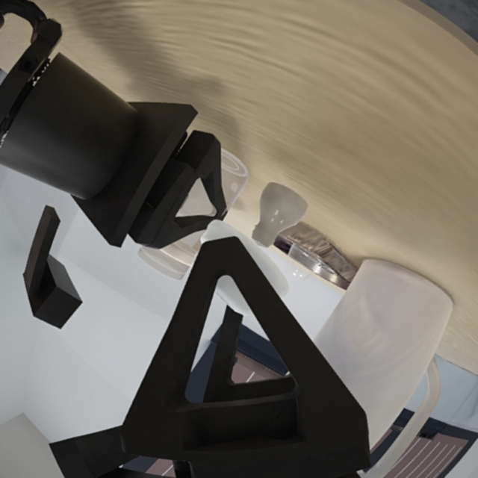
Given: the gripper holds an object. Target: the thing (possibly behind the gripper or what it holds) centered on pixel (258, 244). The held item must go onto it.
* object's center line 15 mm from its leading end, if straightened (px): (233, 283)
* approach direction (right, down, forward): [0.53, -0.85, 0.05]
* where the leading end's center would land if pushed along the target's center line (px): (258, 243)
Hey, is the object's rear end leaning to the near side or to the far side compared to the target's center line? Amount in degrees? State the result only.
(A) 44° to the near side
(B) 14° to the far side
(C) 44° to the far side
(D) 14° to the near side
D
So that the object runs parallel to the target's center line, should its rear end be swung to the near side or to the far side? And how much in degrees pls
far side, 14°
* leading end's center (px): (249, 258)
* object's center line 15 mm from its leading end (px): (228, 280)
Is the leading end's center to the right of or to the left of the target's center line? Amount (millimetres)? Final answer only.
0 mm
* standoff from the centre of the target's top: 8 mm
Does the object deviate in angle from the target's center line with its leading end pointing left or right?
right
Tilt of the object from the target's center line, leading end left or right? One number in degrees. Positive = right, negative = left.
11
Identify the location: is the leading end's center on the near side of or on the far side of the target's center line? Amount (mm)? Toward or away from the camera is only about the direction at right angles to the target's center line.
Can't tell exactly from this view: somewhere between 18 mm to the near side and 12 mm to the far side. A closer look or another angle would help.
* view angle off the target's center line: 86°
